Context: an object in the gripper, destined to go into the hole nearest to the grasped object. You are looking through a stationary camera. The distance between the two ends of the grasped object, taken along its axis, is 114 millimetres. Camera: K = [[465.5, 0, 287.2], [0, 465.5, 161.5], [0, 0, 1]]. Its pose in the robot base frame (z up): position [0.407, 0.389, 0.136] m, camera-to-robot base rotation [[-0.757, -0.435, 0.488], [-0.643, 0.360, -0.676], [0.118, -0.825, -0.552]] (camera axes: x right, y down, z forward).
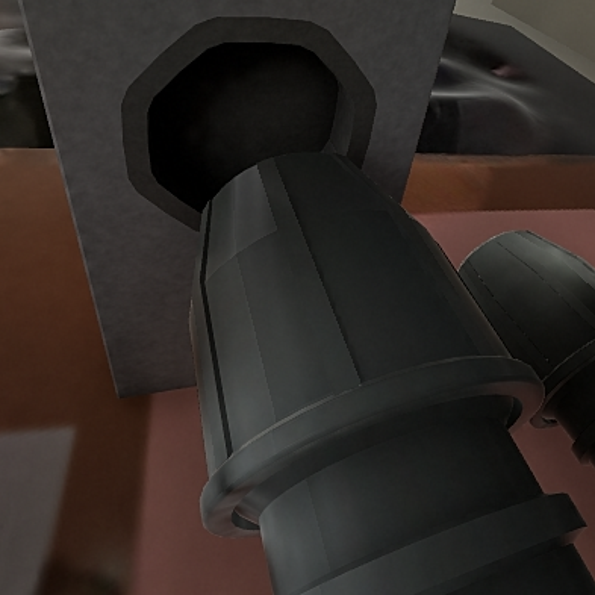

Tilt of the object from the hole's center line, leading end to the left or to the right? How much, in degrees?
left, 2°

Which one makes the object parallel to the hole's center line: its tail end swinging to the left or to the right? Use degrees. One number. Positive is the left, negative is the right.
2
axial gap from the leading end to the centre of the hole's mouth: 9.5 mm

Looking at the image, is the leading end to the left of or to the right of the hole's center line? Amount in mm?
right, 1.9 mm

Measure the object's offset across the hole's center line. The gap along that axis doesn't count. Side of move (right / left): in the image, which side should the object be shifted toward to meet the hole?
Left

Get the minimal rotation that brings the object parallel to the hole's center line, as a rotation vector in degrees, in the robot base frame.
[4, 5, -5]
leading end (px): [286, 213]
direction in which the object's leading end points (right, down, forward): [-0.27, -0.65, 0.71]
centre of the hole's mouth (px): [254, 141]
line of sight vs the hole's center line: 33°

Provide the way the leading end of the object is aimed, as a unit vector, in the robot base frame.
[0.84, -0.54, 0.11]

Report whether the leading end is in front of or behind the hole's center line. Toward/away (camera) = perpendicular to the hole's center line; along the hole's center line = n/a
behind

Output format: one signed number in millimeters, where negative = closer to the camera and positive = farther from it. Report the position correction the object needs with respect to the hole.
-12.7
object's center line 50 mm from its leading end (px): [395, 505]
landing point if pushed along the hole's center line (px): [277, 185]

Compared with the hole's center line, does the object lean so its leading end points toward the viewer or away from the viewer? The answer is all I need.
toward

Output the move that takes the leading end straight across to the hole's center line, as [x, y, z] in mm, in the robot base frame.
[3.6, 4.8, 11.3]
